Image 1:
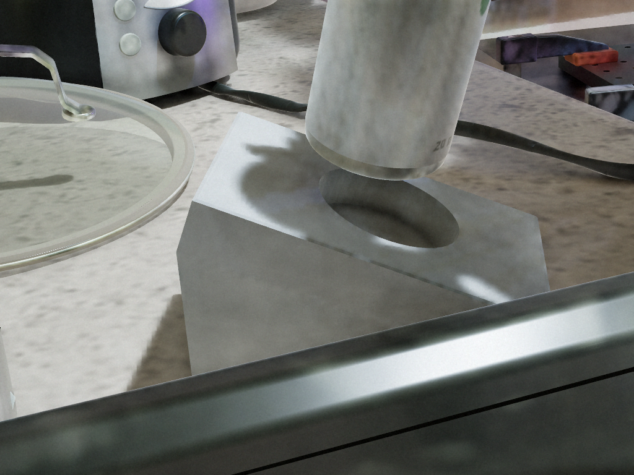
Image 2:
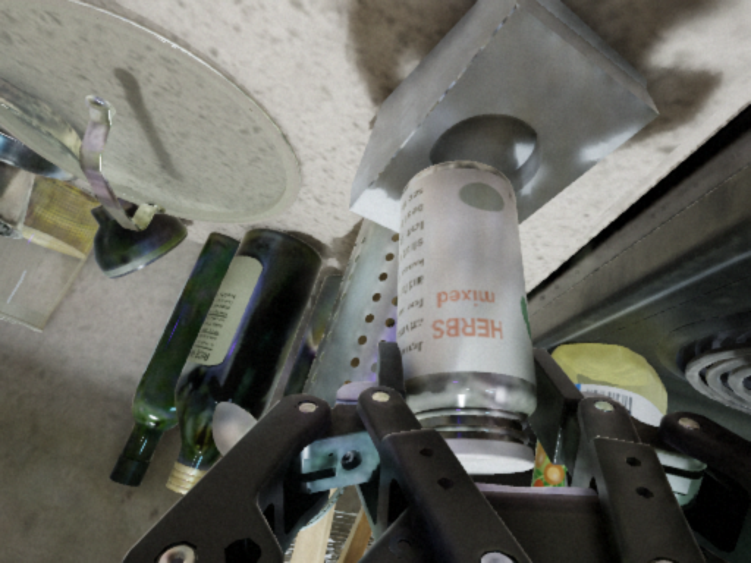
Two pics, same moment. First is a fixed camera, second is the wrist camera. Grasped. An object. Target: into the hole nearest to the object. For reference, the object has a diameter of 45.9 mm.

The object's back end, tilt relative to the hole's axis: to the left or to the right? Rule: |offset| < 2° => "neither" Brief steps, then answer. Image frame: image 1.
Leading end at [373, 148]
30 mm back along its center line: [394, 60]
If it were straight, that would be at [407, 61]
The difference has a component of 12.5 px to the left
At about 3.32 px/mm, that's 12.5 / 3.32 = 3.8 mm
Its back end leans asin(3.8 / 30) = 7° that way, so its leading end points to the right
=> left
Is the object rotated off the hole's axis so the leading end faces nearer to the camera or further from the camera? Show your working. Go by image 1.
If it were straight, the object would be seen about 68° from end-on
It's seen about 64° from end-on
Its back end leans 68 - 64 = 4° nearer to the camera, so its leading end points further from the camera
=> further
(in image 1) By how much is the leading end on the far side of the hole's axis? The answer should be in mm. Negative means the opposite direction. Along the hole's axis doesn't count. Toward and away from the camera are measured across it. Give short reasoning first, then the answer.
Image 1: leading end at [373, 148], hole at [389, 206]
Image 2: leading end at [456, 194], hole at [484, 162]
Let g be the gap along the axis, d the offset away from image 1's camera, and s the offset to the right in image 1
s ≈ -11.4 mm
In image 1 it looks 15.0 mm out along the axis: 0.91 g + 0.41 d + 0.01 s = 15.0
In image 2 it looks 10.4 mm out along the axis: 0.65 g - 0.61 d - 0.46 s = 10.4
Solving: g = 13.8 mm, d = 6.2 mm
=> +6.2
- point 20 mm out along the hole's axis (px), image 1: [412, 151]
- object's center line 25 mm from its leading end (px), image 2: [458, 246]
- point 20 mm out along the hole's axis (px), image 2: [488, 196]
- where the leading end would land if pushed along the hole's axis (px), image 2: [454, 172]
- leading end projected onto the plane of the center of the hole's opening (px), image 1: [359, 185]
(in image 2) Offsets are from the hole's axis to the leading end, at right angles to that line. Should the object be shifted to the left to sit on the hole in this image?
No
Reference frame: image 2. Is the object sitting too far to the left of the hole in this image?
Yes
